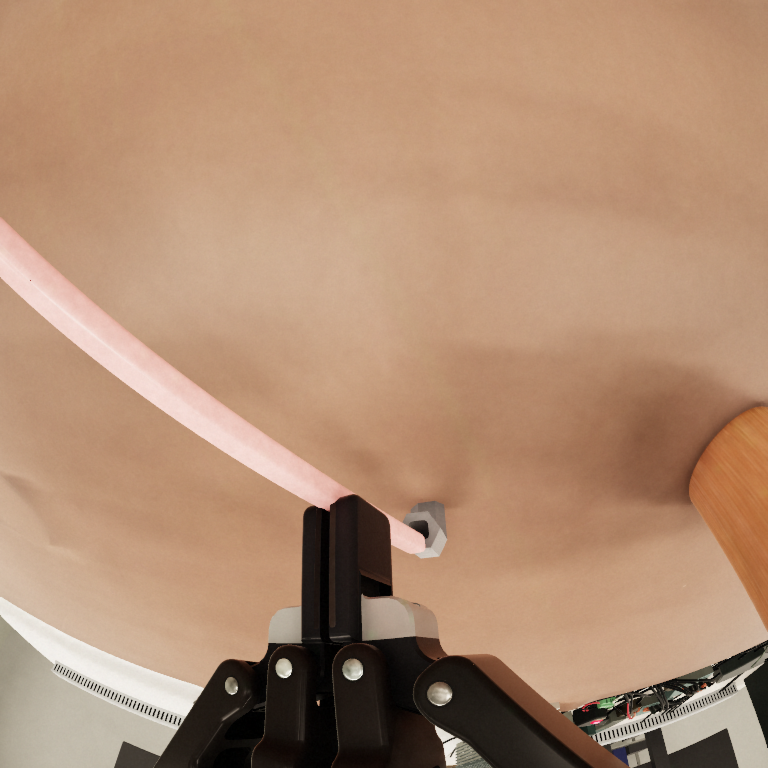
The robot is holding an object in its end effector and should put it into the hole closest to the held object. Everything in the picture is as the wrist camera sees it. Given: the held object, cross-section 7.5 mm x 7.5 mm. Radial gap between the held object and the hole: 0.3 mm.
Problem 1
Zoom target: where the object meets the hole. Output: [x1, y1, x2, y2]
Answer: [360, 480, 460, 580]
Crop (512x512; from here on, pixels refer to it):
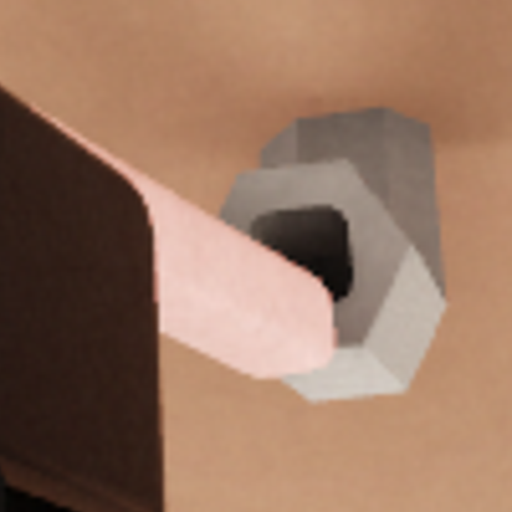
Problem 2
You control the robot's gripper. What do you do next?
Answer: Swing the object's back end 13° to the right and 5° toward the bottom of the picture, pivoting on its leading end. Move the object 6 mm toward the top of the picture. Then guide it straight in.
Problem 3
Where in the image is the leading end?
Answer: (297, 334)
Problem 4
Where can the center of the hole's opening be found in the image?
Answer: (299, 257)
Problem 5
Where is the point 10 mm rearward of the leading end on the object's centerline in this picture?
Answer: (246, 306)
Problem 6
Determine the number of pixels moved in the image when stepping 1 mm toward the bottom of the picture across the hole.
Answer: 12.3
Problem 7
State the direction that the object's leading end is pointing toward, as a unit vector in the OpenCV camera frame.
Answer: [0.45, 0.54, 0.71]
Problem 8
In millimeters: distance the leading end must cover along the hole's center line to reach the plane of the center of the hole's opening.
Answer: Can't tell exactly when looking along the axis: roughly 0 to 7 mm. A look from the side would help.
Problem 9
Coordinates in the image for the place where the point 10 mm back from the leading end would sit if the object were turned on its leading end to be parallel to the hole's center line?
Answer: (277, 316)
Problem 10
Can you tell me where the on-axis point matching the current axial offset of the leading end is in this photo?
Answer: (297, 255)
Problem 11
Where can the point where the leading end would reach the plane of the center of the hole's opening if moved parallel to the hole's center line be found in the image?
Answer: (300, 336)
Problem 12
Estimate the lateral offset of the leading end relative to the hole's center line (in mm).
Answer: 6
